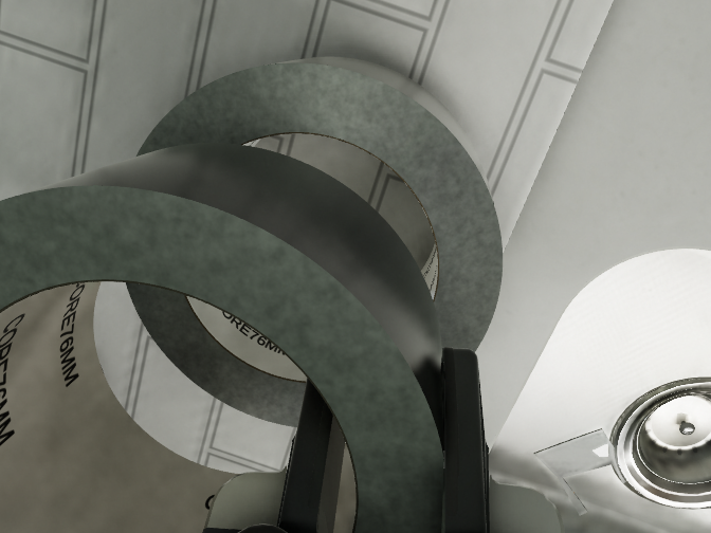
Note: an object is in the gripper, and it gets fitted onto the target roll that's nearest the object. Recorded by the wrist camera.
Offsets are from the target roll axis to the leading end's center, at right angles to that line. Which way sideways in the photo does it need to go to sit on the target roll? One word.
right

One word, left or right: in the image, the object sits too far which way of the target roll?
left

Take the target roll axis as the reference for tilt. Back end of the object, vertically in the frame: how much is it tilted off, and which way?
2°, up

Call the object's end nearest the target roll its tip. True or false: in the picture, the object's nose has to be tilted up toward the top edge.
True

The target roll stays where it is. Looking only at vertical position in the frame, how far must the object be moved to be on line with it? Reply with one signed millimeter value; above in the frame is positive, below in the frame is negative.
+14.7 mm

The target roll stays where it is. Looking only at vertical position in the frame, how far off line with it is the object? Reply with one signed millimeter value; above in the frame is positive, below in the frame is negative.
-14.7 mm
